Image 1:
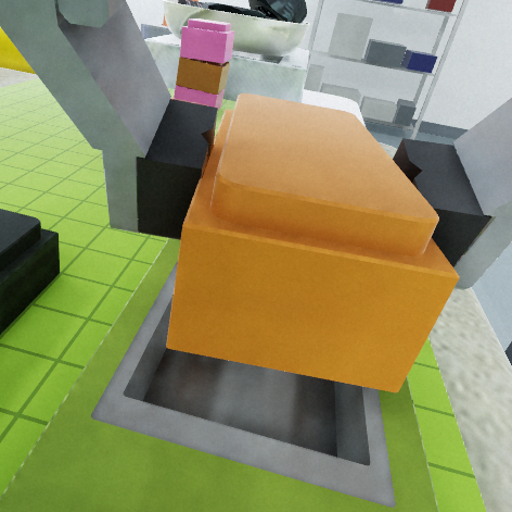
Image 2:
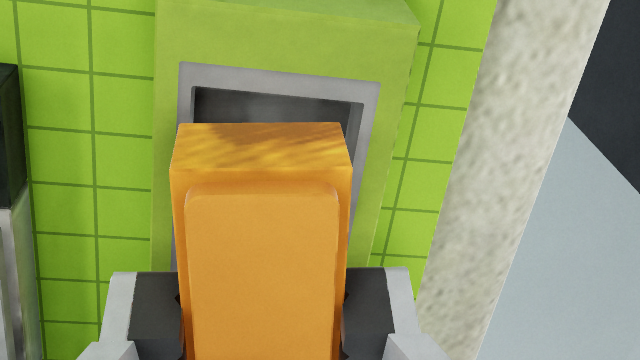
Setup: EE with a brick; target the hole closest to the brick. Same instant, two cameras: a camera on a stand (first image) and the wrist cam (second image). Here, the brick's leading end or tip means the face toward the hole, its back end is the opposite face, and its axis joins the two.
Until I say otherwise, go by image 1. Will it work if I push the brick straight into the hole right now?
Not yet. Twist the brick 6° clockwise, as seen from its back end. Then push it straight in.

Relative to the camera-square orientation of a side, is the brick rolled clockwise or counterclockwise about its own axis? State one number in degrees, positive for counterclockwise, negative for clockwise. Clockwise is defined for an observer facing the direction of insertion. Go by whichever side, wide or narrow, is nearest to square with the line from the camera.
9
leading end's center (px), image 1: (275, 254)
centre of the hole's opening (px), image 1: (266, 294)
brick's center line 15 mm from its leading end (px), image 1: (294, 183)
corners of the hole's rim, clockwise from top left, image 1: (215, 210), (345, 240), (370, 466), (121, 395)
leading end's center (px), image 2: (261, 253)
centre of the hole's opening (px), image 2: (263, 229)
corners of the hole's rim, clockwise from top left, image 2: (191, 85), (364, 103), (318, 341), (178, 334)
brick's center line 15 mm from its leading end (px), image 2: (263, 297)
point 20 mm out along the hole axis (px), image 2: (263, 284)
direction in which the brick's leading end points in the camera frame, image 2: [-0.09, -0.49, 0.86]
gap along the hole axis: 10 mm
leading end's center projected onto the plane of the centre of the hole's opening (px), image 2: (261, 228)
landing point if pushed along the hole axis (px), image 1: (265, 294)

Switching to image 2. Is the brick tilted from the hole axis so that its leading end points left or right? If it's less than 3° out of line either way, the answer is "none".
none
